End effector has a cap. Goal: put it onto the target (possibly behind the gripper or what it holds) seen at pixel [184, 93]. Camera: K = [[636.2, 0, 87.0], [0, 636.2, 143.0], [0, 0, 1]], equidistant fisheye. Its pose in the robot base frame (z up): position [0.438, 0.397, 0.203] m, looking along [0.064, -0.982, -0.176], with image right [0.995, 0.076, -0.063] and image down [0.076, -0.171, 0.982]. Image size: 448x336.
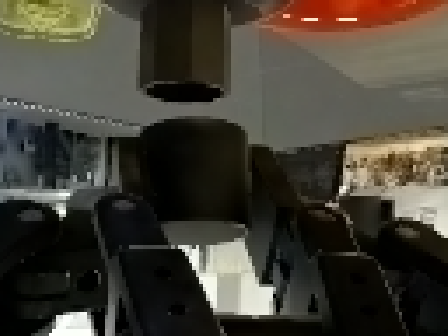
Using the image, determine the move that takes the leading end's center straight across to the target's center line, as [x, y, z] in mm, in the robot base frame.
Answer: [-3.0, 1.7, 0.0]
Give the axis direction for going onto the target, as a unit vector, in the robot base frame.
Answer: [0.00, 0.00, -1.00]
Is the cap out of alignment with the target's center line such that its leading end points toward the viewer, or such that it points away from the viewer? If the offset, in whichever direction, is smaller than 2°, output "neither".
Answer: away
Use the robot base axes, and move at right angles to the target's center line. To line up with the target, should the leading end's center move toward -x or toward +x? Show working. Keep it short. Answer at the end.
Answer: Move to the right ≈ -2.6 mm, along [0.97, 0.22, 0.00]
Move away from the viewer ≈ -2.4 mm, along [0.22, -0.97, 0.00]
x: -2.6 × 0.97 + -2.4 × 0.22 = -3.0 mm
Answer: -x
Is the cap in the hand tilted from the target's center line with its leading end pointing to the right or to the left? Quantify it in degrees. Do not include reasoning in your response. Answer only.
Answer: 2° left
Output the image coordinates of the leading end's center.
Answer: (192, 138)
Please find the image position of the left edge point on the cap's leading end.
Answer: (136, 138)
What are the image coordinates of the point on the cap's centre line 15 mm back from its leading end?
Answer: (192, 192)
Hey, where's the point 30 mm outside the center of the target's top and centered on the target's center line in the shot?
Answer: (180, 204)
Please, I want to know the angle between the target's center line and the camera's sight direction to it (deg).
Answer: 75
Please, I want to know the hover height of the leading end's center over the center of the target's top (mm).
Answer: 11.8
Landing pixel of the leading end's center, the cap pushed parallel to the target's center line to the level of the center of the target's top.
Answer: (194, 95)
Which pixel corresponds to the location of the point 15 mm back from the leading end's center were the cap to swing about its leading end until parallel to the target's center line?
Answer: (190, 194)
